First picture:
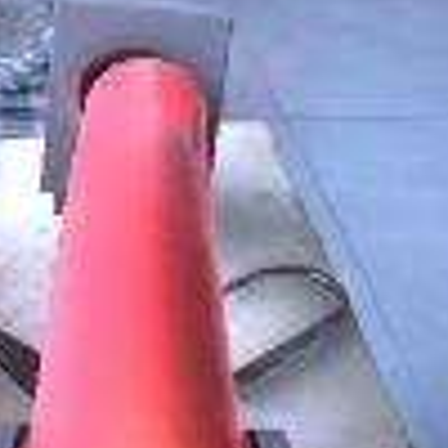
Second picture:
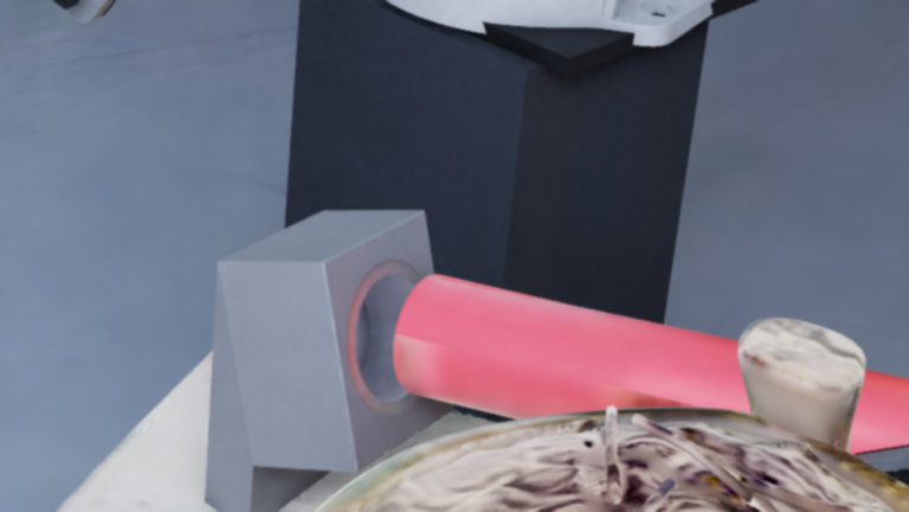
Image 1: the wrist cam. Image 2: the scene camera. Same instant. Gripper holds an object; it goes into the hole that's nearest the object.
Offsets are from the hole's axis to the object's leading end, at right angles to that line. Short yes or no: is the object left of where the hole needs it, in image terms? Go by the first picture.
No
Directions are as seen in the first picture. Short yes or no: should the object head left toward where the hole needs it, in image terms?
Yes
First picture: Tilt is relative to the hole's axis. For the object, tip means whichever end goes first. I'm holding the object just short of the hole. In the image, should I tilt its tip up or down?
Down
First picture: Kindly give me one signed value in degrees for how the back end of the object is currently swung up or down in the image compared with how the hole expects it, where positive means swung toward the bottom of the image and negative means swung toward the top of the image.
+11°
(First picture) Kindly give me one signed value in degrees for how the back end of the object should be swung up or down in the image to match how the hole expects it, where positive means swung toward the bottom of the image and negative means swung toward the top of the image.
-11°
